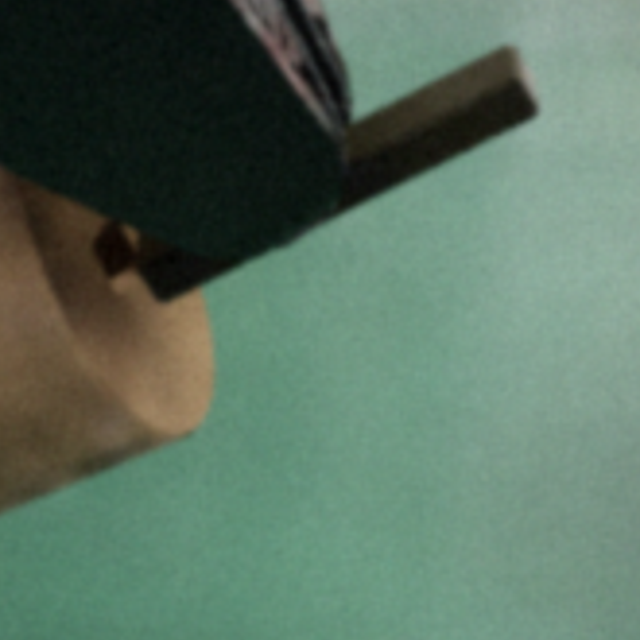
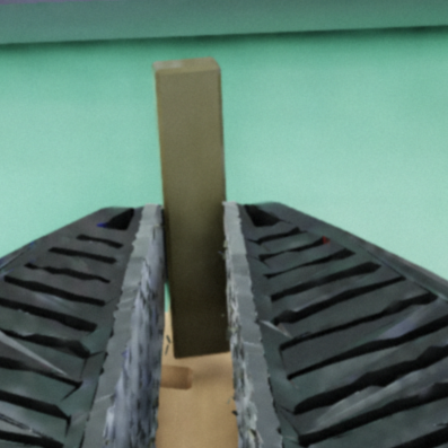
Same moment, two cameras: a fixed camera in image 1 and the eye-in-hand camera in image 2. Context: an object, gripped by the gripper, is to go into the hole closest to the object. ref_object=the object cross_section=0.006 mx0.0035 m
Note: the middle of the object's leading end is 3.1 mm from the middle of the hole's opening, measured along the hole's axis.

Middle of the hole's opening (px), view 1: (116, 255)
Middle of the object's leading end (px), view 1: (146, 269)
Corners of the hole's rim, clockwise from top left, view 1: (114, 212), (142, 263), (119, 299), (91, 246)
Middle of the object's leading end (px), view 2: (201, 349)
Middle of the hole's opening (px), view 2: (158, 375)
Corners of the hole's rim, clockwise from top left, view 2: (127, 360), (193, 367), (191, 390), (122, 383)
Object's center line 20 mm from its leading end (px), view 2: (191, 165)
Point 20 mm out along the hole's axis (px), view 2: (177, 192)
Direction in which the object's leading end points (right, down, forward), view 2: [0.04, 0.94, 0.35]
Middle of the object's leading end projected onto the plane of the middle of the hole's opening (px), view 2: (198, 375)
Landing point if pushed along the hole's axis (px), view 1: (108, 285)
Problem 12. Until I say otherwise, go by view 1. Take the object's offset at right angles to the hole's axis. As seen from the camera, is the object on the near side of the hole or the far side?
near
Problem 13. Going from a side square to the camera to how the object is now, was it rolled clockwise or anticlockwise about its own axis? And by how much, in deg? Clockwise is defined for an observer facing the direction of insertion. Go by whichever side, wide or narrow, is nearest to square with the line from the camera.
25° anticlockwise
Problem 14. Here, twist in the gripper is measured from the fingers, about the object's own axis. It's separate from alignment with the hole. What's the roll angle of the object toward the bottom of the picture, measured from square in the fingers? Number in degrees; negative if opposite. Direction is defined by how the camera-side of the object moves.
10
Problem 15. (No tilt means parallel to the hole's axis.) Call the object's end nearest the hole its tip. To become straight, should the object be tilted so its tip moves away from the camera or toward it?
It should be tilted so its tip moves away from the camera.
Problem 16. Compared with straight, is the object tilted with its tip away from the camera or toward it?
It's tilted with its tip toward the camera.
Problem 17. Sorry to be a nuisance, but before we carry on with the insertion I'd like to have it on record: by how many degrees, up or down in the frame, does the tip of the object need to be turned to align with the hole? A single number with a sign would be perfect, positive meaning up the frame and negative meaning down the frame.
+4°
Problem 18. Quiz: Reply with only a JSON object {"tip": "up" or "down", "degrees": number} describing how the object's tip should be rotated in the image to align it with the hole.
{"tip": "up", "degrees": 4}
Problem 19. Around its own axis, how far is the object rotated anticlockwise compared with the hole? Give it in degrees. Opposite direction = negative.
12
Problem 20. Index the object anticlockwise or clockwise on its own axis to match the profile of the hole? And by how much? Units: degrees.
12° clockwise
